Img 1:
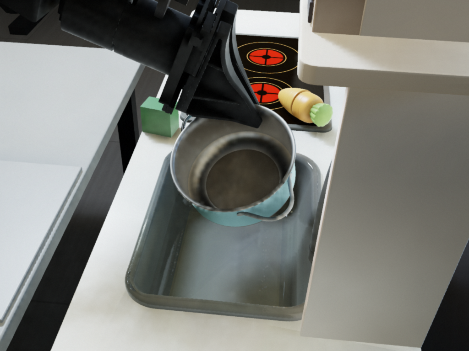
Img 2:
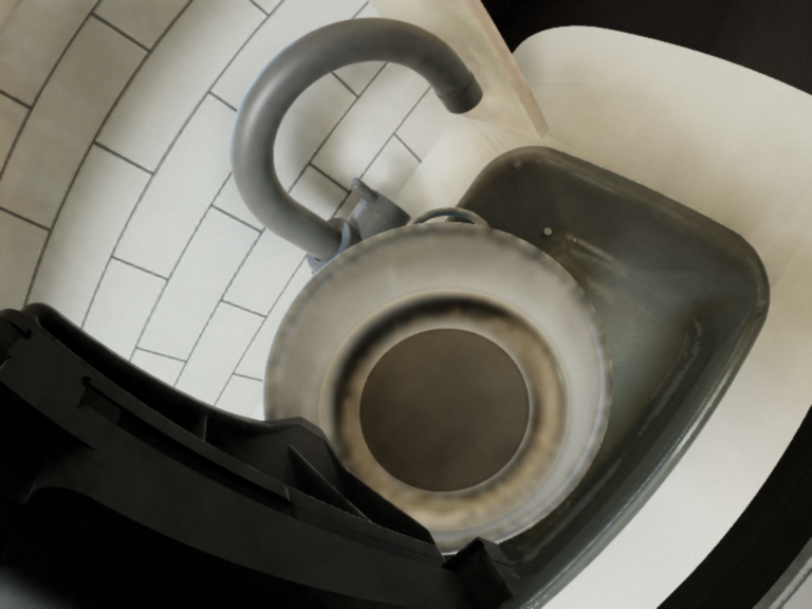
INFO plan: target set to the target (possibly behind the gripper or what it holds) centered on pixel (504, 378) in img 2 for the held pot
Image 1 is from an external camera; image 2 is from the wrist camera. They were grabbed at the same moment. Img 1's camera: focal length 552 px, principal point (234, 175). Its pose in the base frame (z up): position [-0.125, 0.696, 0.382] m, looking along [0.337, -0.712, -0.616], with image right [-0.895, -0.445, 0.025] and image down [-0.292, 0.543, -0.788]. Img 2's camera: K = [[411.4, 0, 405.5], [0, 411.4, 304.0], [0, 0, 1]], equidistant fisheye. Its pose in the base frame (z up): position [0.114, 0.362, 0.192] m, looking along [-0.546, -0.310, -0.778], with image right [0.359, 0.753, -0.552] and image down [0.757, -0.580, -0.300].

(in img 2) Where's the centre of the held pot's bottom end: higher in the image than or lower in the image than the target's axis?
Lower
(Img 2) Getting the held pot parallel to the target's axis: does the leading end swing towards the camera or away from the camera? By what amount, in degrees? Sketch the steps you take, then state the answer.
Leading end at (443, 406)
50 mm back along its center line: (431, 368)
If it were straight, that would be at (374, 392)
The difference has a component of 39.4 px towards the camera
At about 2.4 px/mm, that's 39.4 / 2.4 = 16.4 mm
Its rear end leans asin(16.4 / 50) = 19° that way, so its leading end points away from the camera
=> Towards, 19°
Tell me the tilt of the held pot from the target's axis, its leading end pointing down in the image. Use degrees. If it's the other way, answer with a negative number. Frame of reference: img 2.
16
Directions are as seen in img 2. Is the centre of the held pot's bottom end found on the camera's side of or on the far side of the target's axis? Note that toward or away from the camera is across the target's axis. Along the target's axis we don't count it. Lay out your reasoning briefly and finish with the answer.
Img 2: leading end at (443, 406), target at (504, 378)
Img 1: leading end at (242, 181), target at (233, 213)
Let g be the gap along the axis, d the offset away from img 2's camera, and s the offset downward in img 2
s ≈ 20.1 mm
In img 2 it looks 20.2 mm out along the axis: 0.37 g + 0.92 d - 0.12 s = 20.2
In img 1 it looks 33.4 mm out along the axis: 0.74 g + 0.21 d + 0.63 s = 33.4
Solving: g = 23.8 mm, d = 15.0 mm
=> Far side
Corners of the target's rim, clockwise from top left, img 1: (172, 144), (314, 155), (318, 310), (124, 292)
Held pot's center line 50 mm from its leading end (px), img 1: (232, 155)
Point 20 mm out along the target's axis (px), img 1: (234, 198)
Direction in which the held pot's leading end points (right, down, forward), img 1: [0.21, 0.50, 0.84]
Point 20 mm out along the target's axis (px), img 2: (488, 372)
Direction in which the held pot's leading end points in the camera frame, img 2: [0.16, 0.48, 0.86]
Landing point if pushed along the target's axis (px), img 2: (465, 410)
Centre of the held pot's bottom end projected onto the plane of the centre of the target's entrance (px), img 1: (241, 198)
